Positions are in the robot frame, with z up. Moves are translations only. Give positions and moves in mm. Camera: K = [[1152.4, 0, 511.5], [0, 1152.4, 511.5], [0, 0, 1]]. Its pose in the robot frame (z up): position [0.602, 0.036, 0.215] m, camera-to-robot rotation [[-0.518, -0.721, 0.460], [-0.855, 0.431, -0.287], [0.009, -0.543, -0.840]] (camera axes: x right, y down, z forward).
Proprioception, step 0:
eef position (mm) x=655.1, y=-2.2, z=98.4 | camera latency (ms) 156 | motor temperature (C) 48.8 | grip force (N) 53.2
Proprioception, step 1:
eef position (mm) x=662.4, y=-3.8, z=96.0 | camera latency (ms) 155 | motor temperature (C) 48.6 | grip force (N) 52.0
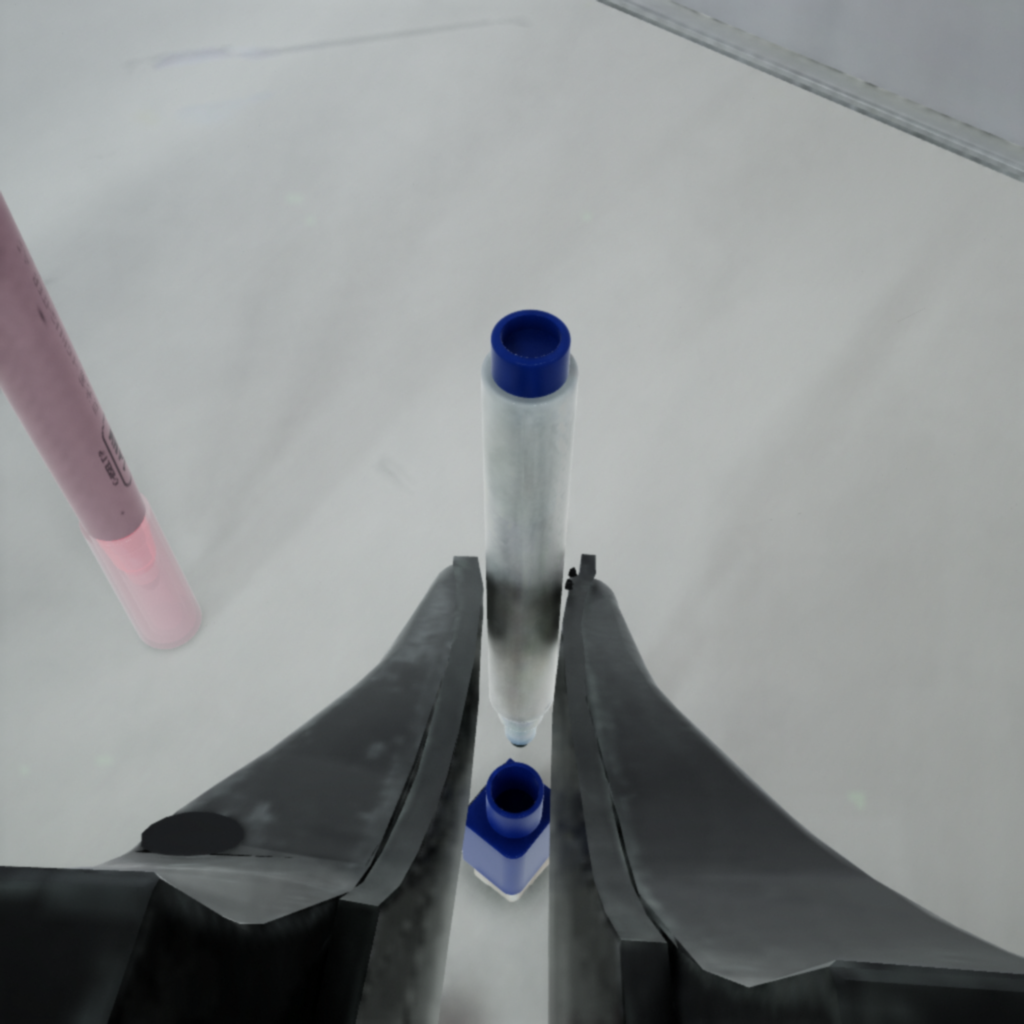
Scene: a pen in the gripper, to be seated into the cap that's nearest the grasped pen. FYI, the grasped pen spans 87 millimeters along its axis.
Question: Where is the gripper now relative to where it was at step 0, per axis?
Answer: x=7.3, y=-1.6, z=-2.4
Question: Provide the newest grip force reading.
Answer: 52.0 N
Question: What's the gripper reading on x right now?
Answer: 662.4 mm
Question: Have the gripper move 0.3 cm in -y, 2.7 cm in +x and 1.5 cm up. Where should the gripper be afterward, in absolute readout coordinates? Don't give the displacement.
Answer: x=689.4, y=-6.8, z=111.0
